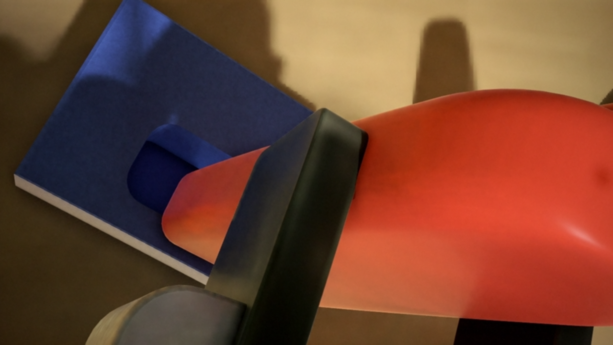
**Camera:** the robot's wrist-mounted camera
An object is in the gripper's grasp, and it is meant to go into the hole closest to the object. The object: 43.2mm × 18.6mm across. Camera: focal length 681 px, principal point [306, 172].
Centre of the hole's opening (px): [221, 198]
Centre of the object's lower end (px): [249, 239]
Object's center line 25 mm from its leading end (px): [291, 235]
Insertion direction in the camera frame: [-0.39, 0.07, 0.92]
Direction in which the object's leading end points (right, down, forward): [-0.43, 0.12, 0.89]
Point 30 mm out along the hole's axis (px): [261, 194]
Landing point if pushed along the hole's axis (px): [244, 238]
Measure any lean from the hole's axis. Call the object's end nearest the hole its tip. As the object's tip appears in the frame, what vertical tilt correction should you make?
Tip tilted up
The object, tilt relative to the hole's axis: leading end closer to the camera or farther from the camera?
Closer
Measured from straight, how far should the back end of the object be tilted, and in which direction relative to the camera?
3°, toward the camera
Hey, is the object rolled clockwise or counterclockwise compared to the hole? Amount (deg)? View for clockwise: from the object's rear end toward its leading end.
1° counterclockwise
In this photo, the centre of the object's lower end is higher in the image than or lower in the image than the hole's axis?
Lower
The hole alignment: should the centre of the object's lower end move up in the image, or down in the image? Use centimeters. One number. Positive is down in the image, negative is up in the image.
-0.99
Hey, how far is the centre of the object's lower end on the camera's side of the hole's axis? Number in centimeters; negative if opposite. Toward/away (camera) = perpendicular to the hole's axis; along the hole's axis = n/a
-0.59
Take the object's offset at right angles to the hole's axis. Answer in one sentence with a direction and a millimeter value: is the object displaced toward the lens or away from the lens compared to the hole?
It is displaced 5.9 mm away from the lens.
